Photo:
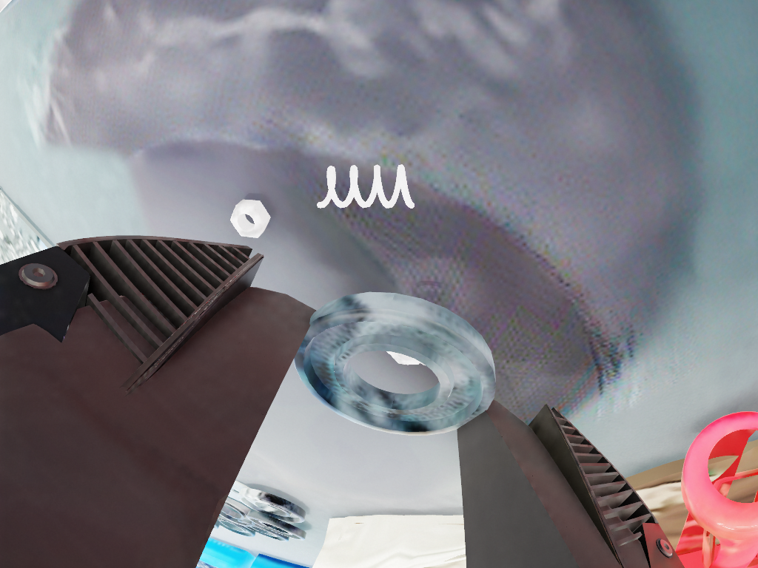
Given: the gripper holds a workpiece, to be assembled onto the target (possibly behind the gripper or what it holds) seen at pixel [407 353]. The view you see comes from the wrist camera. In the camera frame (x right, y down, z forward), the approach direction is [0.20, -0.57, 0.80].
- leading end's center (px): (395, 366)
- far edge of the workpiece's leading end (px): (385, 414)
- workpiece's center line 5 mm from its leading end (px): (391, 383)
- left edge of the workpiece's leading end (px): (302, 343)
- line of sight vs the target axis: 45.9°
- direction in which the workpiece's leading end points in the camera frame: [0.22, -0.63, 0.74]

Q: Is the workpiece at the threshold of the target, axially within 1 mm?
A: no
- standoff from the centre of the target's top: 5.4 mm
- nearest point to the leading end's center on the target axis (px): (404, 369)
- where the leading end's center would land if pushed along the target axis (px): (398, 350)

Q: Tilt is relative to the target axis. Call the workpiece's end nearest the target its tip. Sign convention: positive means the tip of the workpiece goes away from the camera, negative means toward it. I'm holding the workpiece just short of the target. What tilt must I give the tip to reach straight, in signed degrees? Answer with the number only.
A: 4.9
